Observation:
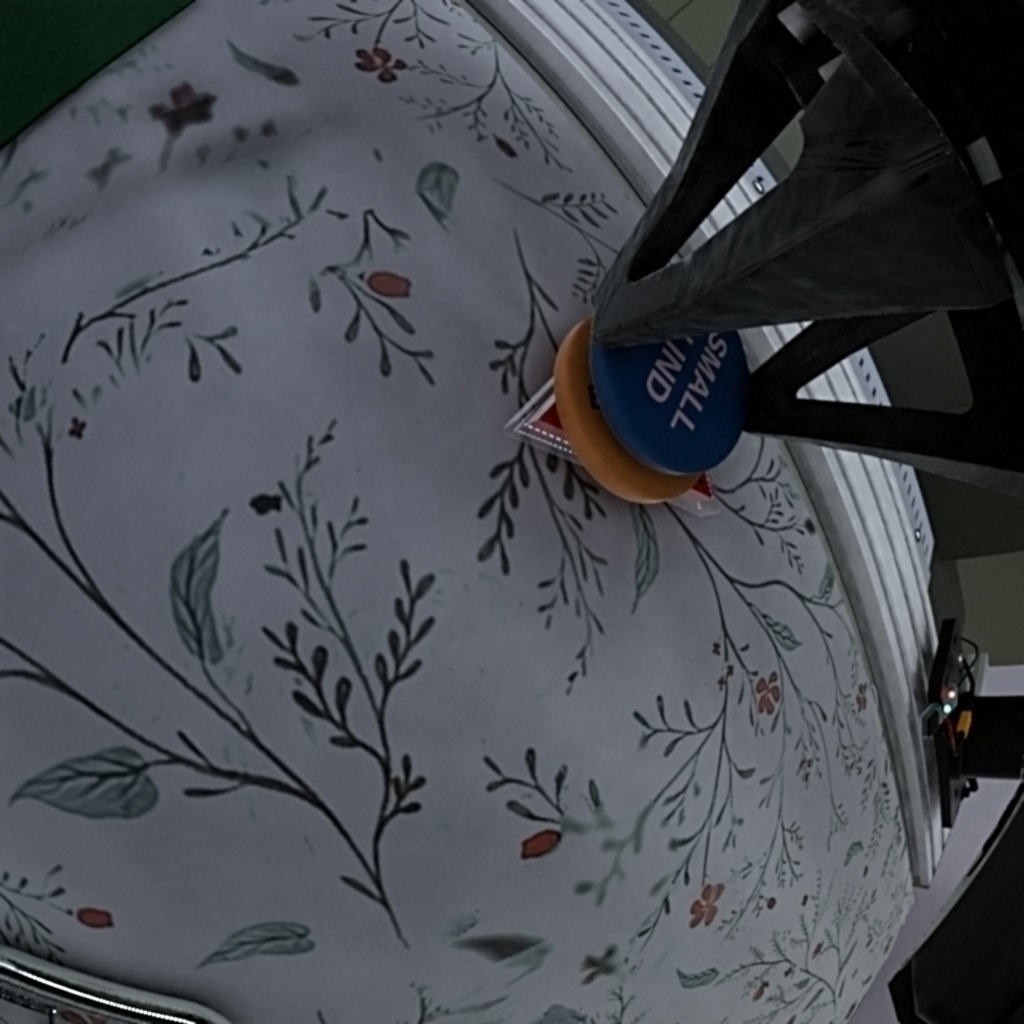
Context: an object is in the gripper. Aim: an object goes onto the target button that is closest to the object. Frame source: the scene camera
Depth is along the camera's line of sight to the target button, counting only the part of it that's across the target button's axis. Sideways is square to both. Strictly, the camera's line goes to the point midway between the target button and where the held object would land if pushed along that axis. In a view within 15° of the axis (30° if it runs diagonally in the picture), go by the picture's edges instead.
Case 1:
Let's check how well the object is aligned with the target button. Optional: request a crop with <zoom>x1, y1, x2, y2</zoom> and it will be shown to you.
<zoom>460, 130, 910, 580</zoom>
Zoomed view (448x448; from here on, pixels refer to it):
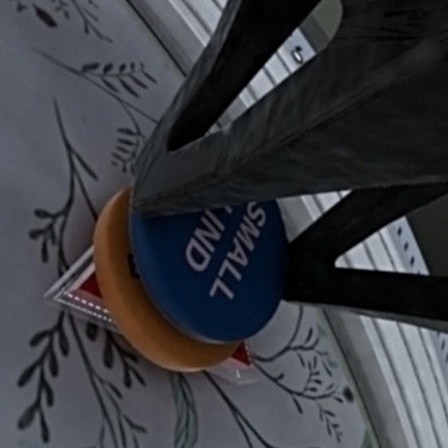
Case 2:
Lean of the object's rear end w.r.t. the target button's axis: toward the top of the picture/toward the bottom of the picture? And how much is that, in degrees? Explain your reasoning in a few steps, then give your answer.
Leading end at (210, 240)
10 mm back along its center line: (241, 233)
If it were straight, that would be at (241, 225)
The difference has a component of 6.8 px toward the bottom of the picture
At about 4.46 px/mm, that's 6.8 / 4.46 = 1.5 mm
Its rear end leans asin(1.5 / 10) = 9° that way, so its leading end points toward the top of the picture
=> 9° down
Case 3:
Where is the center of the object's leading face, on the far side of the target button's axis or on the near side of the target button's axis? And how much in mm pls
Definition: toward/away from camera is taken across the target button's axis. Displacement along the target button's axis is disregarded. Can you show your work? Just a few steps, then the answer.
Leading end at (210, 240), target button at (188, 268)
Gap along the axis ≈ 7.2 mm
Pushed straight on, it lands at (189, 249)
Its miss has a component of 9.0 px to the far side
Scale that way ≈ 2.55 px/mm
Offset = 9.0 / 2.55 = 3.5 mm
=> 3.5 mm to the far side
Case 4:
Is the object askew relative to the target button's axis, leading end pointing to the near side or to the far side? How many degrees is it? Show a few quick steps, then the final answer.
Leading end at (210, 240)
10 mm back along its center line: (241, 233)
If it were straight, that would be at (241, 225)
The difference has a component of 2.9 px to the near side
At about 2.34 px/mm, that's 2.9 / 2.34 = 1.2 mm
Its rear end leans asin(1.2 / 10) = 7° that way, so its leading end points to the far side
=> 7° to the far side
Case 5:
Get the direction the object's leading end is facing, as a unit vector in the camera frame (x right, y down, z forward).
[-0.47, -0.05, 0.88]
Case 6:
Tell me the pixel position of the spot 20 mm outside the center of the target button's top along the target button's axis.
(251, 242)
